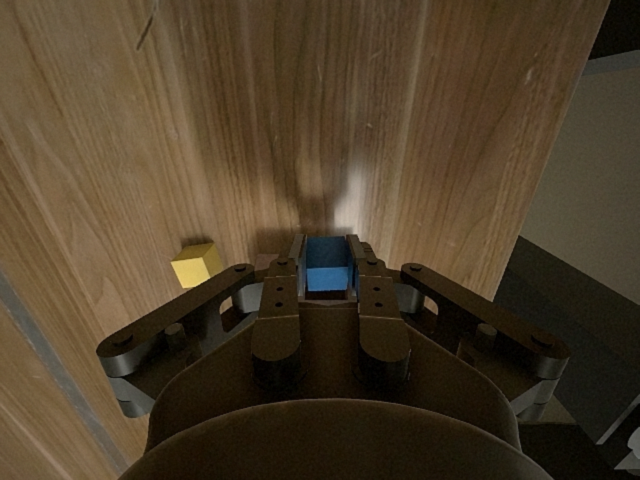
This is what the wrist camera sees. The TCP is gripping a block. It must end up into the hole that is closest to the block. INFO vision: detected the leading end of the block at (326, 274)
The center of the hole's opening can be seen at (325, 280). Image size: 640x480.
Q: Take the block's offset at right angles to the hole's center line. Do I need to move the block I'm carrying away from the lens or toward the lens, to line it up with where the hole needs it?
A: I need to move it toward the lens.
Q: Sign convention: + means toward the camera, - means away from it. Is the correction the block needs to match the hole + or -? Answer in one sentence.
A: The correction is +.
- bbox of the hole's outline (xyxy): [303, 263, 348, 300]
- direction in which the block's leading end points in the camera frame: [0.01, 0.67, 0.74]
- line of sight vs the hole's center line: 31°
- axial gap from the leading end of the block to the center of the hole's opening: 3.0 mm
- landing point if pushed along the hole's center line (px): (326, 276)
